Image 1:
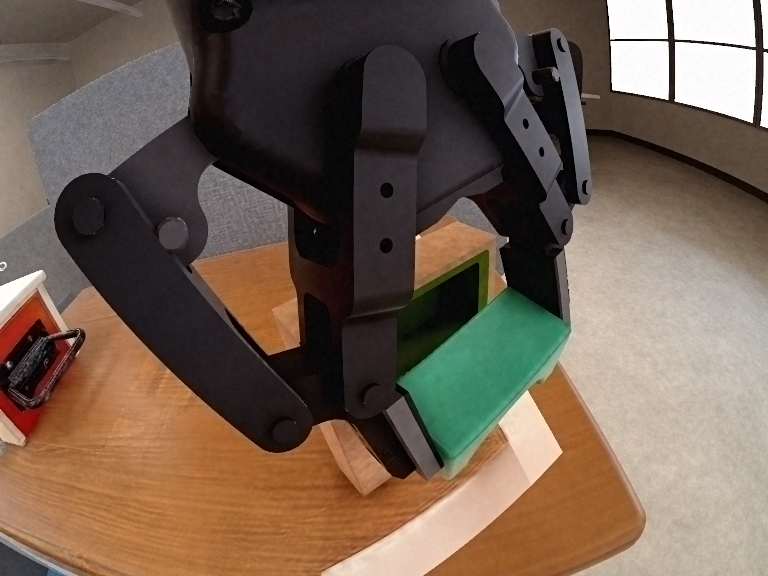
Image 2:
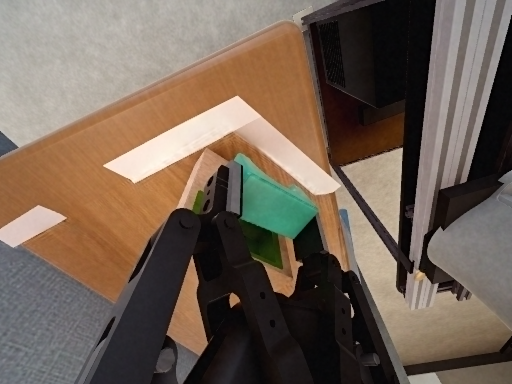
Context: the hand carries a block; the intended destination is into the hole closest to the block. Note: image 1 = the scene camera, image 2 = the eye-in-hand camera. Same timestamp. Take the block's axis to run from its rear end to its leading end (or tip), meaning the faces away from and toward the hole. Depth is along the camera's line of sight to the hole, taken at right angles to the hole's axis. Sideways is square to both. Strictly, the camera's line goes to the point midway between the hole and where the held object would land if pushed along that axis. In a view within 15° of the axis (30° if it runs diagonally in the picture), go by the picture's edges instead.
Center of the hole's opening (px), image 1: (425, 328)
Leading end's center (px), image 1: (451, 356)
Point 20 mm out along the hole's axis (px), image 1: (465, 353)
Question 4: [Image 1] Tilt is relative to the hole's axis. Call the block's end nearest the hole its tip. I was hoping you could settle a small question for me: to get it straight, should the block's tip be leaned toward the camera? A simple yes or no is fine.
No
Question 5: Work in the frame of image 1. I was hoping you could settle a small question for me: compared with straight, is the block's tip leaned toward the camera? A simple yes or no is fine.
Yes
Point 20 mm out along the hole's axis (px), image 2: (258, 212)
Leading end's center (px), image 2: (255, 214)
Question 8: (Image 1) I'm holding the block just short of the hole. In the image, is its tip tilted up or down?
Up
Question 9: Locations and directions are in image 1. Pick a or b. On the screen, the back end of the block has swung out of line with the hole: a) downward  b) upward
a
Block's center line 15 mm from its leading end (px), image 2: (267, 198)
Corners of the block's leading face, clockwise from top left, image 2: (215, 186), (278, 215), (293, 240), (220, 212)
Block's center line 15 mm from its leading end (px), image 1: (482, 382)
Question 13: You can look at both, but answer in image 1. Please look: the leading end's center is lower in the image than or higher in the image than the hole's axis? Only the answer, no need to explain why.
Lower
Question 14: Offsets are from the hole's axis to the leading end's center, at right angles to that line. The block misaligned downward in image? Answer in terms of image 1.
Yes
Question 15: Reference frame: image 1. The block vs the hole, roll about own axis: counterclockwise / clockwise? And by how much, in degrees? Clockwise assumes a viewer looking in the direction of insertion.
9° counterclockwise
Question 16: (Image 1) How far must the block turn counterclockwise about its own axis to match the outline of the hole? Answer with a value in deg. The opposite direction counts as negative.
-9
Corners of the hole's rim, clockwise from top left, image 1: (349, 335), (479, 260), (477, 322), (366, 398)
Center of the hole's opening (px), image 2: (240, 229)
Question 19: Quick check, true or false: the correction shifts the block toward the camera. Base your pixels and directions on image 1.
True
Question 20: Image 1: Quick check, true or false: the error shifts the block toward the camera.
False
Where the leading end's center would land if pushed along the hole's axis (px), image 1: (423, 337)
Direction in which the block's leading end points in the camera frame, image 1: [-0.64, -0.50, 0.59]
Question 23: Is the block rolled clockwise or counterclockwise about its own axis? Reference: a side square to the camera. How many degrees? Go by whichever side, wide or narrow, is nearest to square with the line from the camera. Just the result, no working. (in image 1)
25° clockwise
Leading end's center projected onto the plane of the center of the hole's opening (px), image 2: (242, 226)
